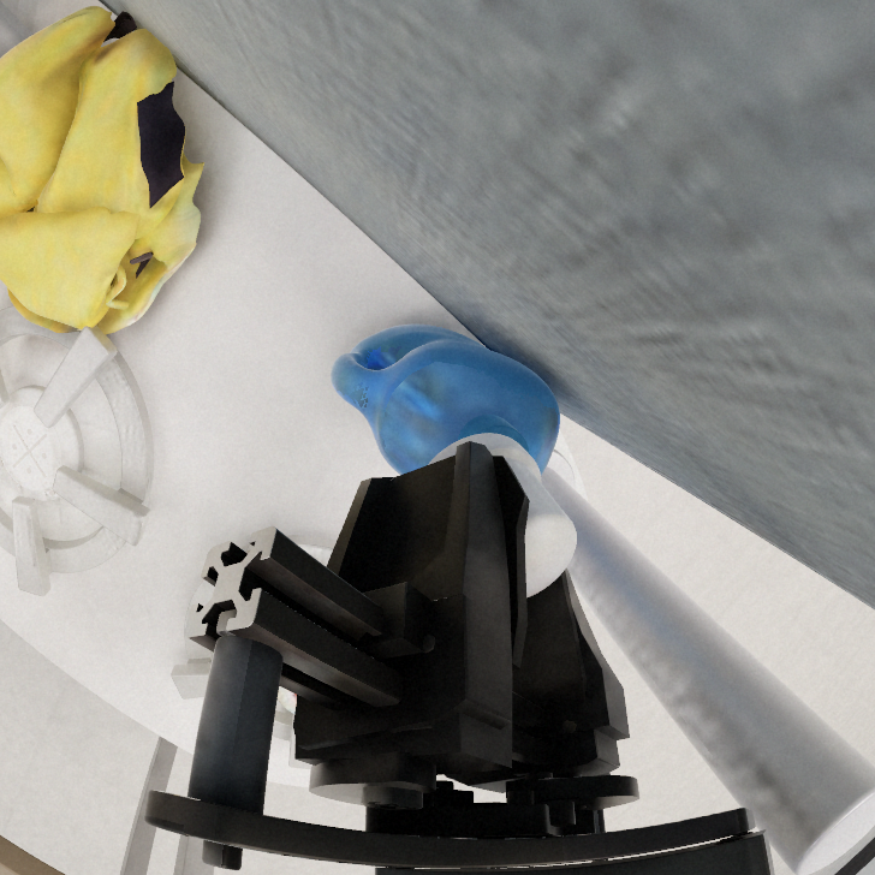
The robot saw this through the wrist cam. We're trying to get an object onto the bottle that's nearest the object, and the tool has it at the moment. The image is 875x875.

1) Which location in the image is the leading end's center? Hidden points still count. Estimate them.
x=473, y=487
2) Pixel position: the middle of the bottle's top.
x=498, y=458
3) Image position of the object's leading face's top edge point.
x=479, y=432
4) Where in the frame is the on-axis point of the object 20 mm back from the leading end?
x=520, y=550
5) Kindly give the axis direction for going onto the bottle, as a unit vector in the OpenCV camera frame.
[-0.28, -0.23, 0.93]
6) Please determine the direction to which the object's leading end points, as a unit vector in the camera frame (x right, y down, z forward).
[-0.48, -0.46, 0.75]
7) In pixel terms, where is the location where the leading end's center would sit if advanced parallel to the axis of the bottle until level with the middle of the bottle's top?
x=458, y=462
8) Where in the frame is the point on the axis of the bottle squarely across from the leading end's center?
x=518, y=482
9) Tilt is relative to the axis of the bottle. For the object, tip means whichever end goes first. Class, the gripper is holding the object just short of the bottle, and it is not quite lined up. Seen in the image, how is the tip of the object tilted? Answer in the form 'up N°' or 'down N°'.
up 16°
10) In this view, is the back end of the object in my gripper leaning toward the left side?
No
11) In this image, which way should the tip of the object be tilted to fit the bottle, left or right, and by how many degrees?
Right, 13 degrees
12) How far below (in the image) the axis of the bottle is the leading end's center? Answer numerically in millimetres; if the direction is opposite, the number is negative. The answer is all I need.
0
